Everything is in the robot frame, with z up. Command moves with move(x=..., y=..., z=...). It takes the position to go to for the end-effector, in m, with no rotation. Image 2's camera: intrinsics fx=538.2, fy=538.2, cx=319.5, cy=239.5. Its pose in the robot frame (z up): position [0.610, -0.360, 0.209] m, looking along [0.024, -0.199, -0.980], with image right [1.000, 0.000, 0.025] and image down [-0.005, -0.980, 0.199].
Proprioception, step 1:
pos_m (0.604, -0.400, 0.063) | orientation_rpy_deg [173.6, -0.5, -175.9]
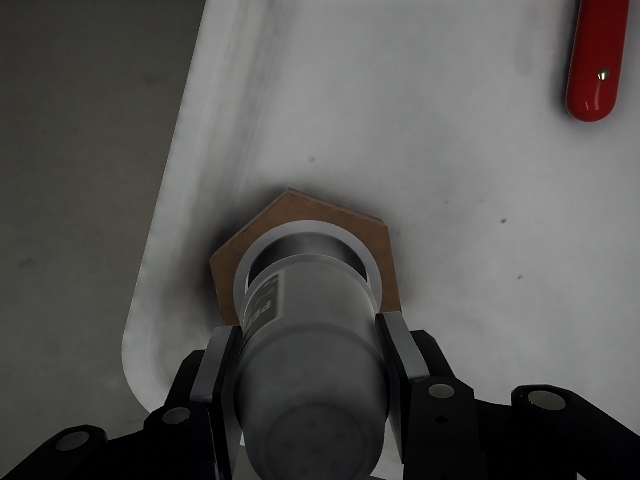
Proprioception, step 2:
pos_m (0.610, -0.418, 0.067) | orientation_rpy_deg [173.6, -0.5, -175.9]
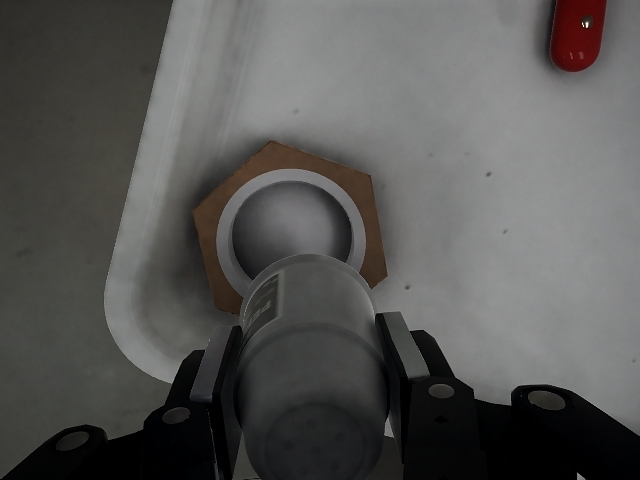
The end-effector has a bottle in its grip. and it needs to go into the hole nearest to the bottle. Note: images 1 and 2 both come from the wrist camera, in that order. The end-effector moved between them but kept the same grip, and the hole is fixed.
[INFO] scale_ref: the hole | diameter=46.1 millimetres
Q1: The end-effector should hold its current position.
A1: move(x=0.610, y=-0.418, z=0.067)
